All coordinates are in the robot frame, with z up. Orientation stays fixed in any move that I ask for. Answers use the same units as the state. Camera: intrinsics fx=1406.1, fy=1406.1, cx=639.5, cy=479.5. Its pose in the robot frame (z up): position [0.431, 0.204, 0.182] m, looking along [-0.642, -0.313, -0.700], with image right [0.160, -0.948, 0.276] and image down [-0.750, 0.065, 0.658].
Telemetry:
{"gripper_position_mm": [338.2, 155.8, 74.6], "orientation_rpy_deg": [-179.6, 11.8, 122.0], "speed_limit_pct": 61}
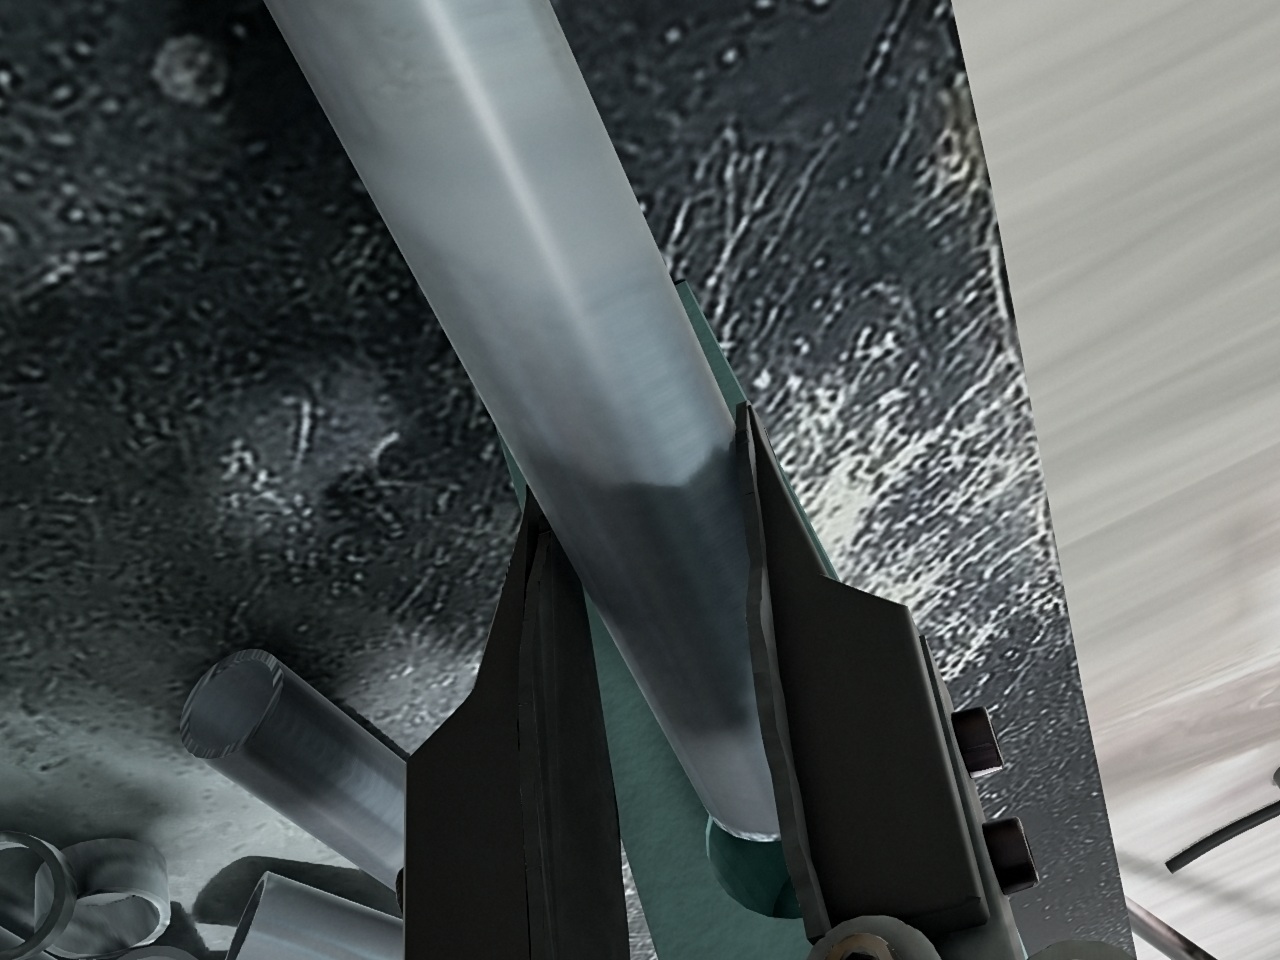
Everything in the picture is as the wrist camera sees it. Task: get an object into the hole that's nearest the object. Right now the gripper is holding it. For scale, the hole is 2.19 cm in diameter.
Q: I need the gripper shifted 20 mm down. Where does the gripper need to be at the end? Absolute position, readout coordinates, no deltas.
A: [338.2, 155.8, 54.6]
